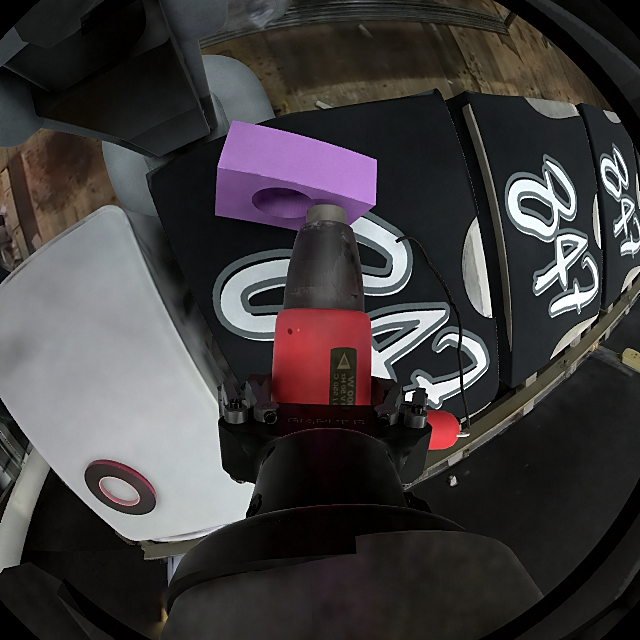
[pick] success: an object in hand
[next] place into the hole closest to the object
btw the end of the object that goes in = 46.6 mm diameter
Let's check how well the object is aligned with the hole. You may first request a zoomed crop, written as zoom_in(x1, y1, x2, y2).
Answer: zoom_in(170, 130, 470, 430)
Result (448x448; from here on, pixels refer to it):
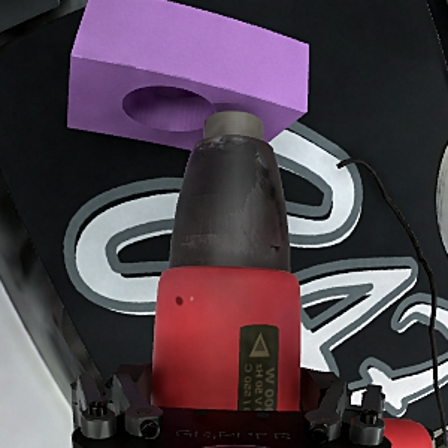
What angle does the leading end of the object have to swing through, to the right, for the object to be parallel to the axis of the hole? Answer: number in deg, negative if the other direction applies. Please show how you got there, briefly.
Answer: Leading end at [233, 123]
50 mm back along its center line: [231, 212]
If it were straight, that would be at [224, 210]
The difference has a component of 6.9 px to the right
At about 1.96 px/mm, that's 6.9 / 1.96 = 3.5 mm
Its back end leans asin(3.5 / 50) = 4° that way, so its leading end points to the left
So: 4
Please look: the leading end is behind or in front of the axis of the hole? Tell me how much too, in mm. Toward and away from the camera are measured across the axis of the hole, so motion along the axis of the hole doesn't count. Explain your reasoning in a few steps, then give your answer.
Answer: Leading end at [233, 123], hole at [168, 110]
Gap along the axis ≈ 5.5 mm
Pushed straight in, it lands at [234, 114]
Its miss has a component of 4.3 px toward the viewer
Scale that way ≈ 0.85 px/mm
Offset = 4.3 / 0.85 = 5.1 mm
So: 5.1 mm in front
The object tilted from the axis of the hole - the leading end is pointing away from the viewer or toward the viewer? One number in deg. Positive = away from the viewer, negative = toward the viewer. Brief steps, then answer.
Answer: If it were straight, the object would be seen about 63° from end-on
It's seen about 65° from end-on
Its back end leans 65 - 63 = 2° away from the viewer, so its leading end points toward the viewer
So: -2
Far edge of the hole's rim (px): [169, 130]
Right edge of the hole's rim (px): [216, 116]
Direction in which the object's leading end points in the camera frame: [0.03, -1.00, 0.06]
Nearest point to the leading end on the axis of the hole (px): [167, 119]
